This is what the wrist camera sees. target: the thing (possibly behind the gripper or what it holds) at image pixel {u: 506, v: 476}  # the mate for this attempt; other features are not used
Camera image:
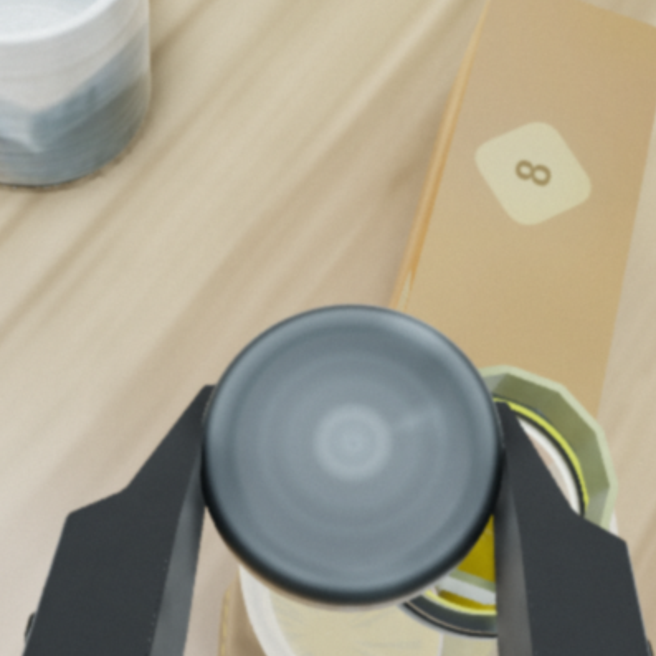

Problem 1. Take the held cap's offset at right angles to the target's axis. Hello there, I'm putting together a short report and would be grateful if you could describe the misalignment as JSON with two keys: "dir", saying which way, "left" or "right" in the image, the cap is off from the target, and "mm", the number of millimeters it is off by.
{"dir": "left", "mm": 24.1}
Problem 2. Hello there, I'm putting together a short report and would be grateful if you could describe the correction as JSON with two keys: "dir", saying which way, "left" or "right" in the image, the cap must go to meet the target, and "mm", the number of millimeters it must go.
{"dir": "right", "mm": 24.1}
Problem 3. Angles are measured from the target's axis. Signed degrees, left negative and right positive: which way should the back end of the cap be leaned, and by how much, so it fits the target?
+8°
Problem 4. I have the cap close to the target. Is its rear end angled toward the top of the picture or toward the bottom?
Bottom
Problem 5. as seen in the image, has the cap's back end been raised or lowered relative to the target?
it's been lowered.
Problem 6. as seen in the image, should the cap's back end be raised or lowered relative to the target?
it should be raised.
